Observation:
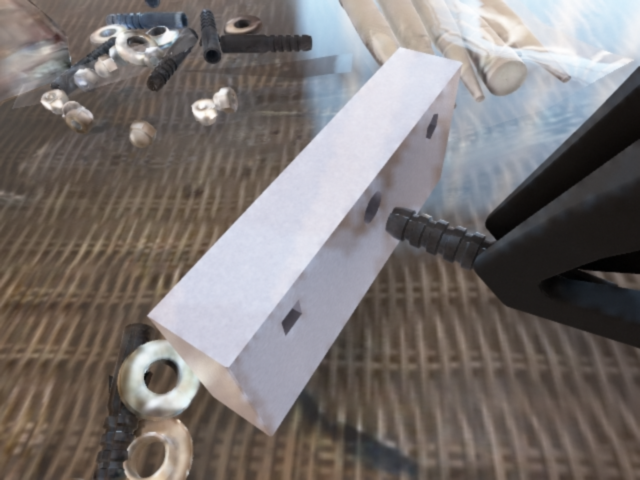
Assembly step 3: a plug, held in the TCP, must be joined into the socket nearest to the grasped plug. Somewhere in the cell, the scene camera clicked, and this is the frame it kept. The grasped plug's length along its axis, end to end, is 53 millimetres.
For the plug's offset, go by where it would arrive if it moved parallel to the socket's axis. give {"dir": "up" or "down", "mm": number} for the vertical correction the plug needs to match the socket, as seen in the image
{"dir": "up", "mm": 1}
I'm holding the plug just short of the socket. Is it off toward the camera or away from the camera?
It's off toward the camera.
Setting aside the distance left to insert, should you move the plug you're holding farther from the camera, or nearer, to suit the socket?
Farther
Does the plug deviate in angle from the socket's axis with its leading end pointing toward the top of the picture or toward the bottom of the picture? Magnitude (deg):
Down, 1°
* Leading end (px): (390, 219)
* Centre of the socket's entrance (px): (372, 207)
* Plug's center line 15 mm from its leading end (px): (444, 240)
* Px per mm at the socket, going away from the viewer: 1.1
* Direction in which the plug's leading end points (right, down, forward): [-0.84, -0.38, 0.39]
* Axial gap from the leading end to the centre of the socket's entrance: 7 mm
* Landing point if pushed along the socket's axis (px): (366, 209)
